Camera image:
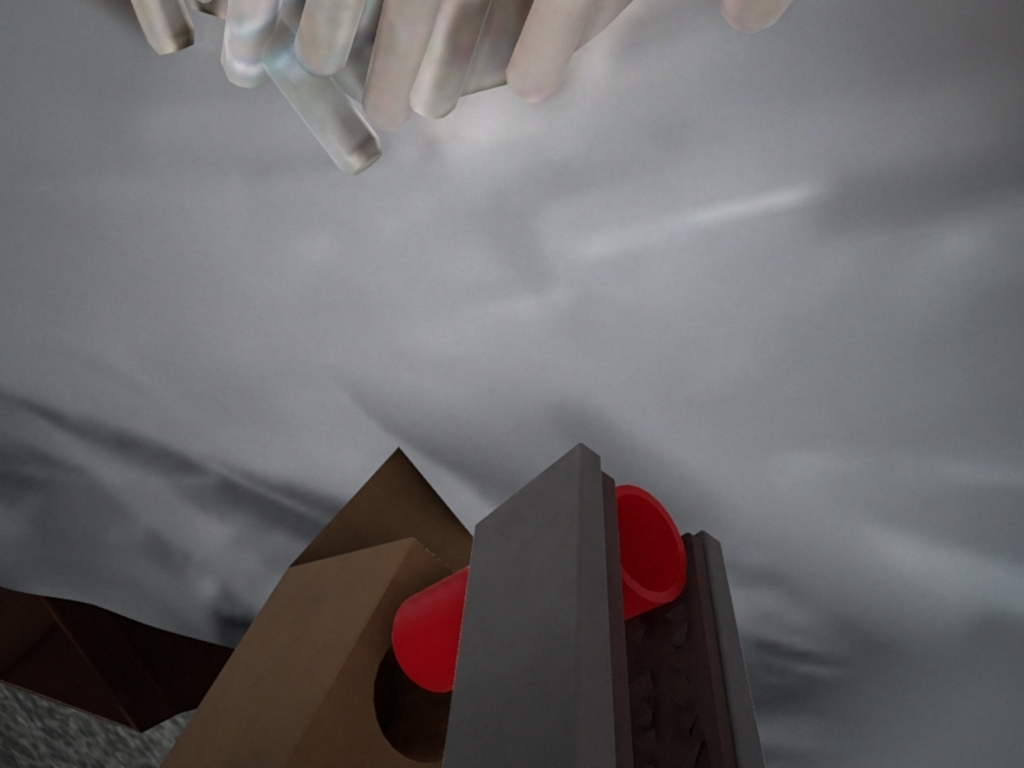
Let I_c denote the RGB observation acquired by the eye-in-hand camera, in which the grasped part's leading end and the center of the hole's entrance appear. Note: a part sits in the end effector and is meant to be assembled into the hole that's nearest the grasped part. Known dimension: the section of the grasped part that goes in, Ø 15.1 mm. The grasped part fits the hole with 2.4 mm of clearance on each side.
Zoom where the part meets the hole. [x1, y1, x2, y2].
[260, 278, 750, 768]
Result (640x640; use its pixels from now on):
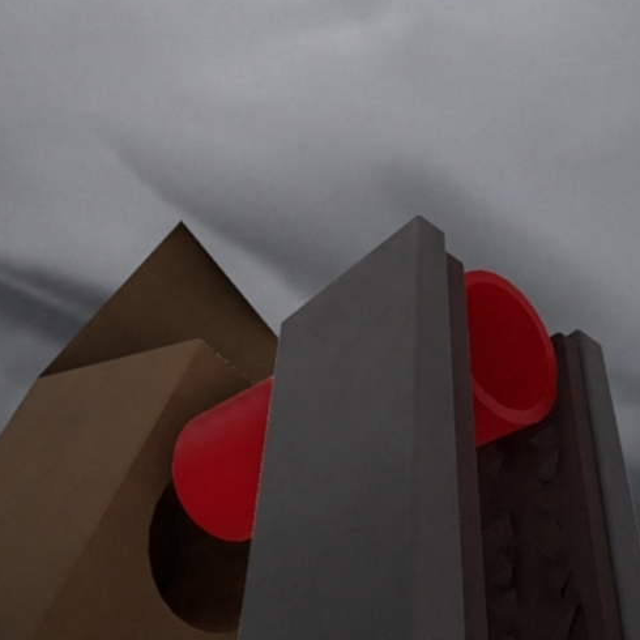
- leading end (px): (221, 477)
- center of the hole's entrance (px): (222, 542)
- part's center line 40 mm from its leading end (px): (472, 359)
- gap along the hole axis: 4.6 mm
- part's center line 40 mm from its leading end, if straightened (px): (456, 454)
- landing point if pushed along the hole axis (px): (200, 479)

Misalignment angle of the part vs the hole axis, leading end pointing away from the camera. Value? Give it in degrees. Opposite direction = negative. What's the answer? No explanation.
-6

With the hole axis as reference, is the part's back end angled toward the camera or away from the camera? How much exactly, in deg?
away, 6°

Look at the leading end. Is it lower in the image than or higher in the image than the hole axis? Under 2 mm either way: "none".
higher

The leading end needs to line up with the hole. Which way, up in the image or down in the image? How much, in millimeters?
down, 7.3 mm

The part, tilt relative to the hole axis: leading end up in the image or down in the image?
down

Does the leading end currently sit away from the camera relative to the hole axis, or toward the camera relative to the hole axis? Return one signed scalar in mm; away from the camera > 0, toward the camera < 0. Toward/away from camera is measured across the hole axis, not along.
-2.8
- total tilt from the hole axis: 14°
